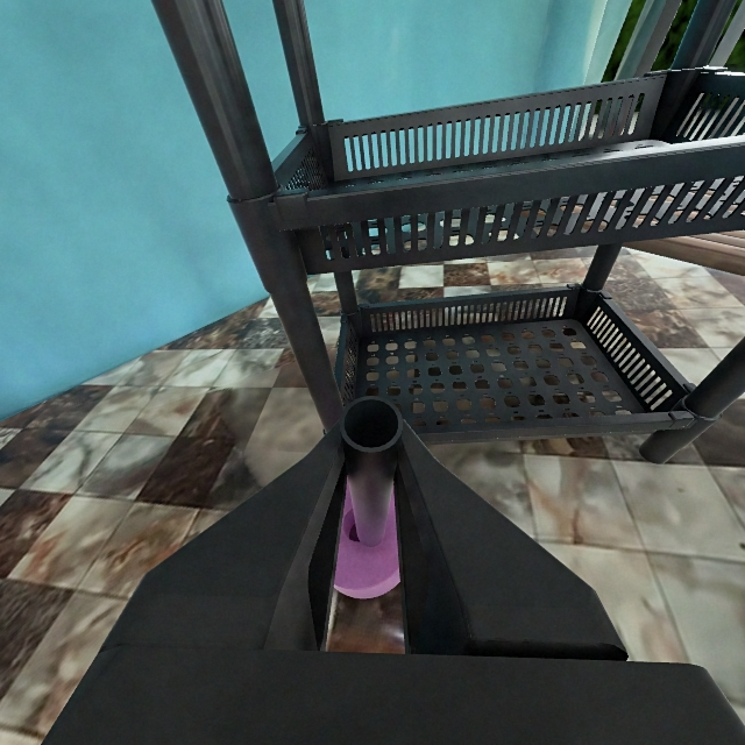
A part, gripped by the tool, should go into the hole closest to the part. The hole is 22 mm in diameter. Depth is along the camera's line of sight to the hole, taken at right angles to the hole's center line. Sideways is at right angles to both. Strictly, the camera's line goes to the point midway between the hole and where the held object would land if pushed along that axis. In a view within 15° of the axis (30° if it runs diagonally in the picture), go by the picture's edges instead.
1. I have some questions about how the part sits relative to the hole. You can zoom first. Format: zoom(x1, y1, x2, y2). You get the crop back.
zoom(300, 490, 420, 610)
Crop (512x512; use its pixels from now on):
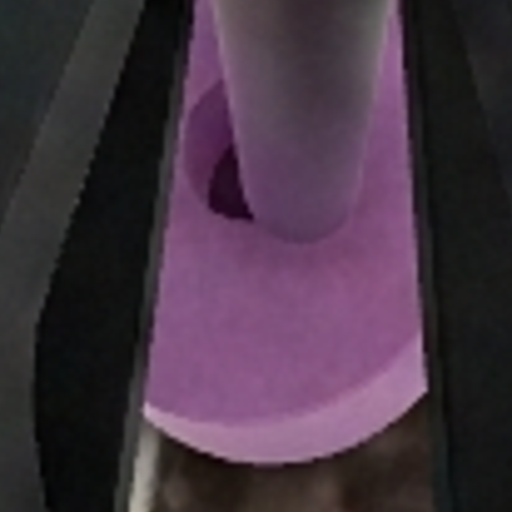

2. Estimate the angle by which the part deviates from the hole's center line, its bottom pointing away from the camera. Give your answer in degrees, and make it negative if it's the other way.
+8

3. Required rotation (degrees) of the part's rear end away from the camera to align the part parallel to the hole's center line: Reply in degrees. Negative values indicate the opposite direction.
+8

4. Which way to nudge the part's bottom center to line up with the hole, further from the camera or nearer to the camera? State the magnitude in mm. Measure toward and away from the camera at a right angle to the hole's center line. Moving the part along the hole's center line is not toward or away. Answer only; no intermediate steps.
further, 9.3 mm

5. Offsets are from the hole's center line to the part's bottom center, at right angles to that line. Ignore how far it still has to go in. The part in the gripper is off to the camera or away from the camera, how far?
To the camera, 9.3 mm.

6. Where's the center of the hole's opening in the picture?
(251, 142)

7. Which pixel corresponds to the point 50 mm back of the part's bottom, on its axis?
(301, 88)

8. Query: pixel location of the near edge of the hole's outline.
(278, 213)

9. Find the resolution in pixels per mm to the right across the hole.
6.6

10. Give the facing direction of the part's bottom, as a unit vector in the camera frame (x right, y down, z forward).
[0.00, 0.61, 0.79]

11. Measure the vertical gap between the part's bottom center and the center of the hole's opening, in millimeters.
4.0 mm

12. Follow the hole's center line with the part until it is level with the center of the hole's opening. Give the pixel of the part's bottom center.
(304, 186)

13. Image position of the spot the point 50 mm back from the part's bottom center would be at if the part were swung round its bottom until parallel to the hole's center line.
(252, 43)
